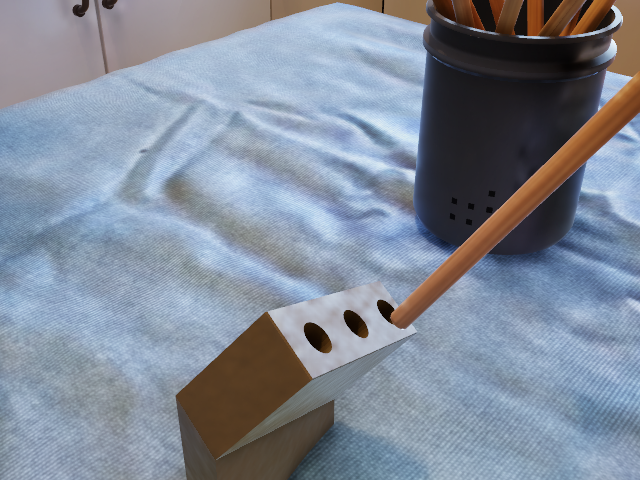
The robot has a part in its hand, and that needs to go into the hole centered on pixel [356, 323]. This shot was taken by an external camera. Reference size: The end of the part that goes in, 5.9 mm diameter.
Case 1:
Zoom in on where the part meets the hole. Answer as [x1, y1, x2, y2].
[300, 260, 470, 430]
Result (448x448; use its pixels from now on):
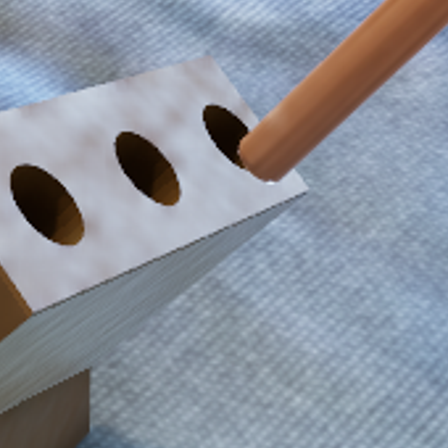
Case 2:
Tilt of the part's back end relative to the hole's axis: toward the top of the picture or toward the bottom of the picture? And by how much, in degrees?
Up, 3.8°
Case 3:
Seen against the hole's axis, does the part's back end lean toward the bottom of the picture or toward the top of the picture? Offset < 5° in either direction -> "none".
none
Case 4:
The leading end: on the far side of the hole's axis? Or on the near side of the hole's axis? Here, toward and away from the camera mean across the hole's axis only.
Near side
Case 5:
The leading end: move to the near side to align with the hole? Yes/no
No
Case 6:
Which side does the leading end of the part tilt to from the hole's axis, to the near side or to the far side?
Near side
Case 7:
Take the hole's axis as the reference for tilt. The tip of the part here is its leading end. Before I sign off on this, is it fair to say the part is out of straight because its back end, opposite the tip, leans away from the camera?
Yes
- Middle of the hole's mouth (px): (147, 168)
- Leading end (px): (252, 168)
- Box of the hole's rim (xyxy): [114, 131, 181, 206]
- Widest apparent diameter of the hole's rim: 91 px
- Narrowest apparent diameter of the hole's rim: 42 px
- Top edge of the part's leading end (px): (232, 147)
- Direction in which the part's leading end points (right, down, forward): [-0.66, 0.69, 0.30]
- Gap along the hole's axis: 11.8 mm
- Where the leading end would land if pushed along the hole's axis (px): (173, 233)
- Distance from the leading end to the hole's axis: 8.4 mm
